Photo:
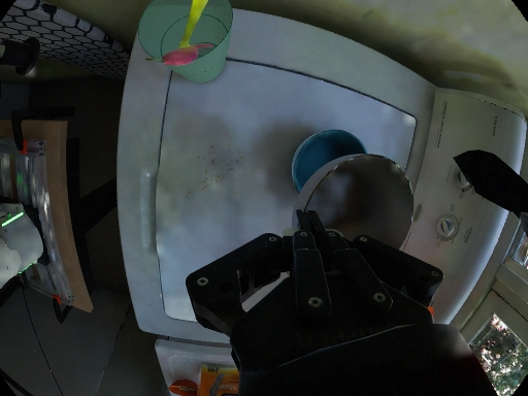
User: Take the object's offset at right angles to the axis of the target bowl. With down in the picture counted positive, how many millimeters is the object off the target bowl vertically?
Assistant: 17.9 mm

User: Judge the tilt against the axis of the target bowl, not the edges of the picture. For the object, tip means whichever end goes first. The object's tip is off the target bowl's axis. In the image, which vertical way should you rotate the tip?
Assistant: Up

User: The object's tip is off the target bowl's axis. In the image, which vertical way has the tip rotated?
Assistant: Down

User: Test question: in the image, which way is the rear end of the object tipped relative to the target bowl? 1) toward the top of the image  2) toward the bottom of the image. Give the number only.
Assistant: 1

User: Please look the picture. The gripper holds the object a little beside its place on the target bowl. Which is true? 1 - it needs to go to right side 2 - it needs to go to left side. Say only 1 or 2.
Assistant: 1

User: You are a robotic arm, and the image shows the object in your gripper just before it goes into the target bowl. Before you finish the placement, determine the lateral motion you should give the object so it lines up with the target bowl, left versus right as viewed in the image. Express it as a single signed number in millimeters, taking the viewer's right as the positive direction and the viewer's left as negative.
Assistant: +28.5 mm

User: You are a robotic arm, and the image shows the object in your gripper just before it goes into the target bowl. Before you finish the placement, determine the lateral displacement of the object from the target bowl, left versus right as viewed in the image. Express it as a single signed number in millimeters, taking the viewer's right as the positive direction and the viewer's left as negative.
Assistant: -28.5 mm
